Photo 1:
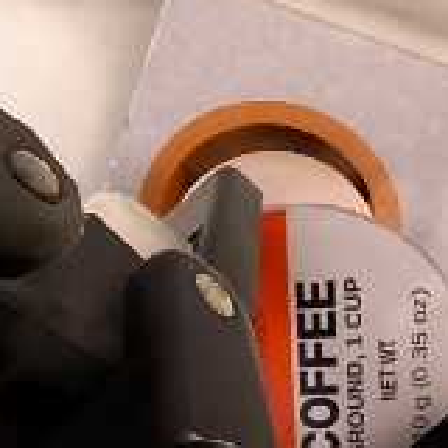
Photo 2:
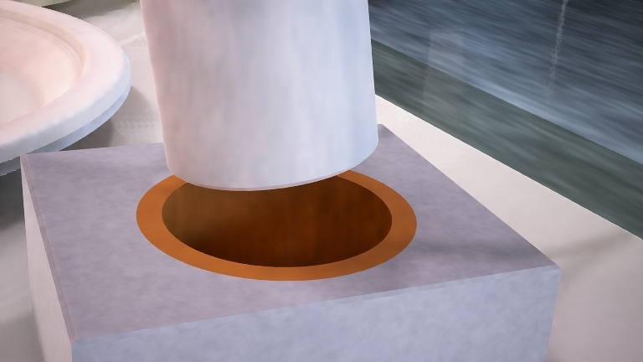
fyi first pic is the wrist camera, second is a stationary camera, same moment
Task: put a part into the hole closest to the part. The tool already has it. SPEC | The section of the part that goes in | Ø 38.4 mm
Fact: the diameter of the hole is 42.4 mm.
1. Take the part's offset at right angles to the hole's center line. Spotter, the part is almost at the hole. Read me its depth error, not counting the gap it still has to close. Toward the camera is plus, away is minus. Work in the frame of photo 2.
-1.2 mm
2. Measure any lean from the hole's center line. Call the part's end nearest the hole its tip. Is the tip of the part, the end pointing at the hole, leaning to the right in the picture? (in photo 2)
Yes
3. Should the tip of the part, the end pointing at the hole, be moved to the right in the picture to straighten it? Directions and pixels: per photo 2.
No
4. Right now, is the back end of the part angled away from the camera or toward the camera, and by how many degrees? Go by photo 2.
Away from the camera, 3 degrees
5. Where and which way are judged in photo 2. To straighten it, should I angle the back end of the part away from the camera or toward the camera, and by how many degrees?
Toward the camera, 3 degrees
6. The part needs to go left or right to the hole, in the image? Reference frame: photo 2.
Right
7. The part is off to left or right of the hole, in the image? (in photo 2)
Left
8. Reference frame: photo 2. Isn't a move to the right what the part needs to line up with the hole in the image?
Yes
